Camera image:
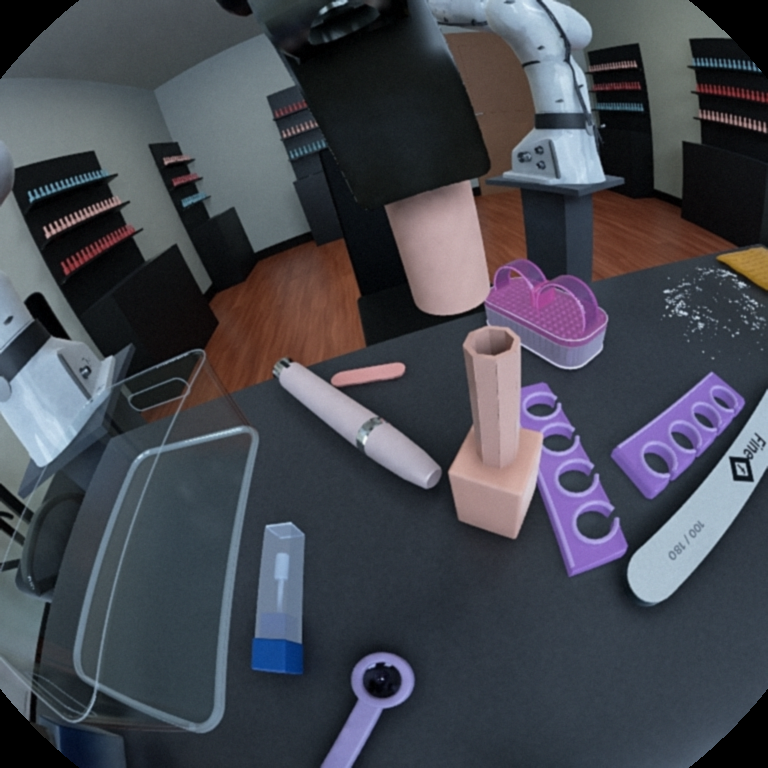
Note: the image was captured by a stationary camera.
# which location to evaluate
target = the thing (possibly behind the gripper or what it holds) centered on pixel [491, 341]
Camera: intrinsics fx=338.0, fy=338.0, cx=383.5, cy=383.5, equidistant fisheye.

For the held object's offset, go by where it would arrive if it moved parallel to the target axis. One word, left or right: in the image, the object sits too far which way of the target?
left
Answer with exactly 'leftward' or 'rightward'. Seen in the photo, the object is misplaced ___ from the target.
leftward
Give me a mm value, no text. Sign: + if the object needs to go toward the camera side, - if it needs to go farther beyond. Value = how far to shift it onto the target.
6
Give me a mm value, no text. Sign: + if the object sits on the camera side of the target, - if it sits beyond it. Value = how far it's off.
-6
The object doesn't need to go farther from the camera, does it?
No, it doesn't.
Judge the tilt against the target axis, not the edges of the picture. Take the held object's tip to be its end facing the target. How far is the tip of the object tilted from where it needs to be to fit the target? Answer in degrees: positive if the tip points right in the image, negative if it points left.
+2°
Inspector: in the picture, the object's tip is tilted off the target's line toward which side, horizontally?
Right
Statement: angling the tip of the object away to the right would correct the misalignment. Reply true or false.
false
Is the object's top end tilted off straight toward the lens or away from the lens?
Toward the lens, 6 degrees.
